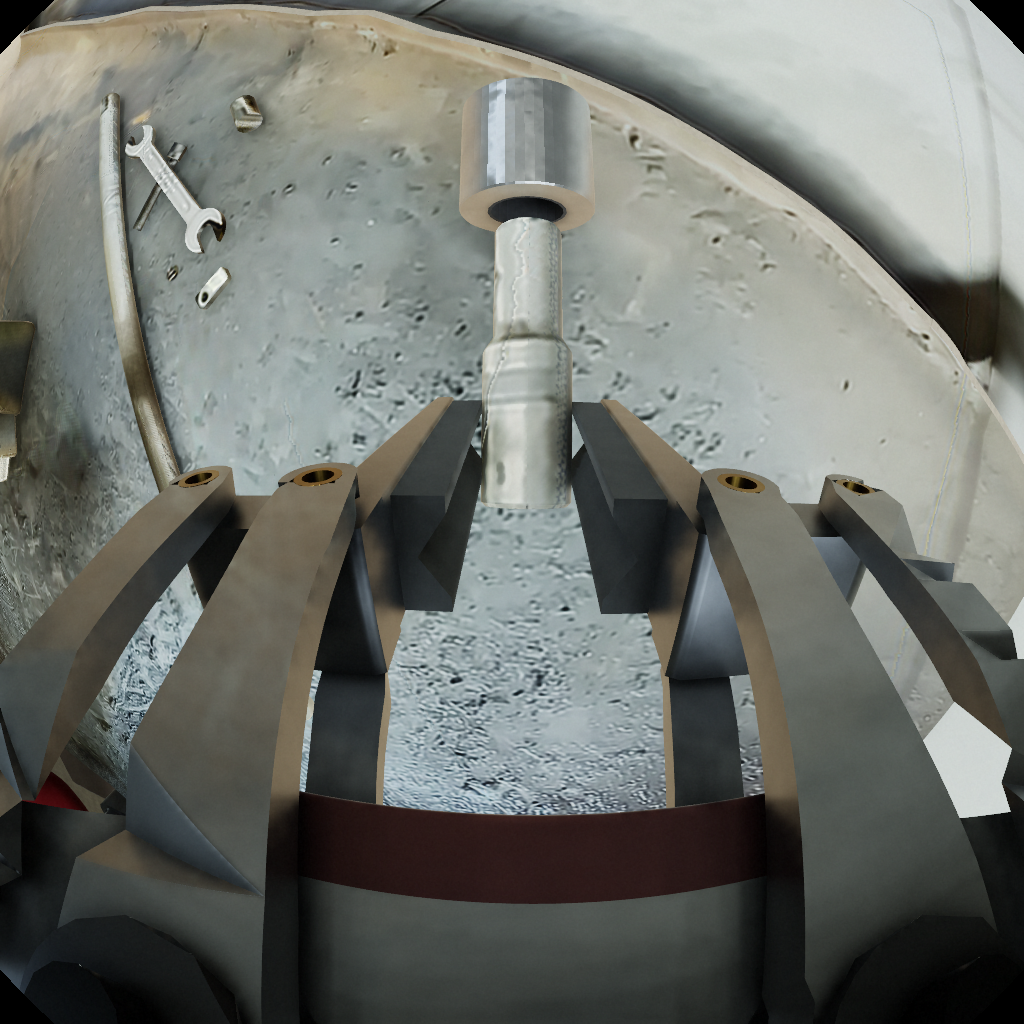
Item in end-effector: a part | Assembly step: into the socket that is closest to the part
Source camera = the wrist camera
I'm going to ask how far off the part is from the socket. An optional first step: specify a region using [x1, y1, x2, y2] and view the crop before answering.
[320, 120, 710, 510]
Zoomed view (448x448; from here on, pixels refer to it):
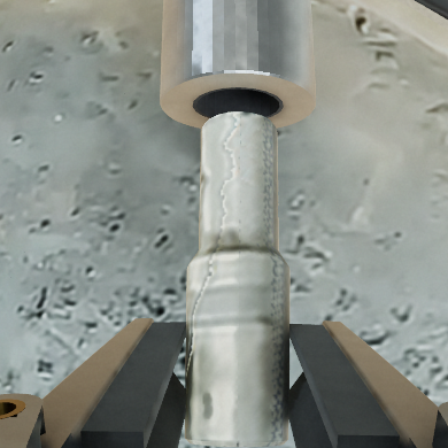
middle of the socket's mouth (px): (238, 105)
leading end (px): (239, 128)
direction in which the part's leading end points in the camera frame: [0.01, -1.00, -0.09]
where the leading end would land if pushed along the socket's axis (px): (239, 97)
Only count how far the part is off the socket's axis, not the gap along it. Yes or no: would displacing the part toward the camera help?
No
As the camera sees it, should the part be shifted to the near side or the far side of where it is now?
the far side
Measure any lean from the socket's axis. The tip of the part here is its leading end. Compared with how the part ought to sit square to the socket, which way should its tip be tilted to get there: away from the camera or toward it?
Toward it
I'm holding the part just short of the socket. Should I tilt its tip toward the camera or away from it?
Toward the camera.
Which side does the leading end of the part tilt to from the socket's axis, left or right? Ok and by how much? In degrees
0°
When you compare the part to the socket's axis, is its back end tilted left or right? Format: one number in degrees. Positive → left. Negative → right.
0
